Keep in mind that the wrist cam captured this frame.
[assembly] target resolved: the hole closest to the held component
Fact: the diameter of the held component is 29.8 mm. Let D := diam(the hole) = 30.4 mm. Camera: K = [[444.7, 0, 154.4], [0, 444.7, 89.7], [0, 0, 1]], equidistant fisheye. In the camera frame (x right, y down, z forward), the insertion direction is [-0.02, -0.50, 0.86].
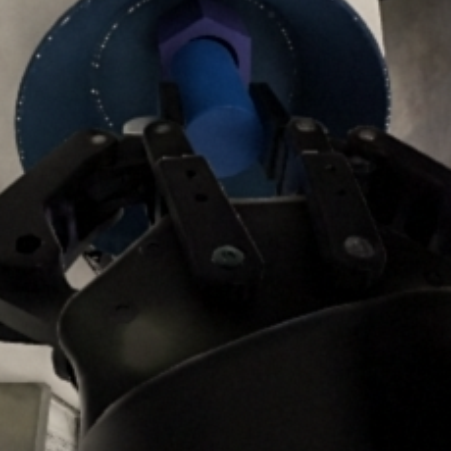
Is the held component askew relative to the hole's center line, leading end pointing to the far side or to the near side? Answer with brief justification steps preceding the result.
If it were straight, the held component would be seen about 28° from end-on
It's seen about 26° from end-on
Its tail end leans 28 - 26 = 2° to the near side, so its leading end points to the far side
=> far side

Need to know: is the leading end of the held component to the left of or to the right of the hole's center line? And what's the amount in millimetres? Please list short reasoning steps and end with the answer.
Leading end at [201, 69], hole at [206, 66]
Gap along the axis ≈ 2.4 mm
Pushed straight in, it lands at [200, 67]
Its miss has a component of 5.5 px left
Scale that way ≈ 2.17 px/mm
Offset = 5.5 / 2.17 = 2.5 mm
=> 2.5 mm left
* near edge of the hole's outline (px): [198, 36]
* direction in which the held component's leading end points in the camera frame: [-0.03, -0.47, 0.88]
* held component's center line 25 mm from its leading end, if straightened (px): [208, 97]
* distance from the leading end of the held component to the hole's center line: 2.5 mm
